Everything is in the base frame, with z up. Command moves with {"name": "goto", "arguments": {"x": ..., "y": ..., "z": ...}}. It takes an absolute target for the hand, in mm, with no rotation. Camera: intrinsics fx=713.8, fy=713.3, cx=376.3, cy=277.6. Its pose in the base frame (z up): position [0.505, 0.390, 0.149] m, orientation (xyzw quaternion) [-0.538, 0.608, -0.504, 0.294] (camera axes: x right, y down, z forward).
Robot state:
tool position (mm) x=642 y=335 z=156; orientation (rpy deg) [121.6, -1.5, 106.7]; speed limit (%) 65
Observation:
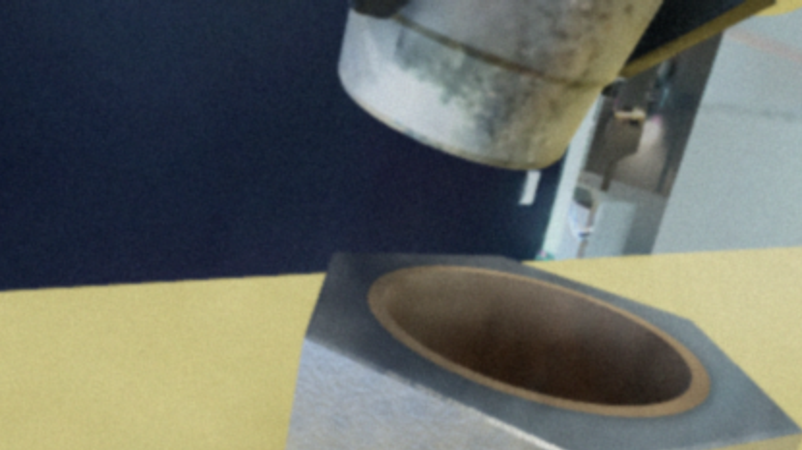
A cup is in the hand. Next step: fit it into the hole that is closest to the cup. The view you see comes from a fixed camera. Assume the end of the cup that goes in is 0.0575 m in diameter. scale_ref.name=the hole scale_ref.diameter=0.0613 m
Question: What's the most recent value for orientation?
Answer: [121.6, -1.5, 106.7]
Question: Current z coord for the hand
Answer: 156 mm
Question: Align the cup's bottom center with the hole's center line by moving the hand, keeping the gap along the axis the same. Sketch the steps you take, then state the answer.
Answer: Now at x=642 y=335 z=156
Move by x=-23 y=-18 z=0
x: 642 - 23 = 619
y: 335 - 18 = 317
z: 156 + 0 = 156
=> {"name": "goto", "arguments": {"x": 619, "y": 317, "z": 156}}
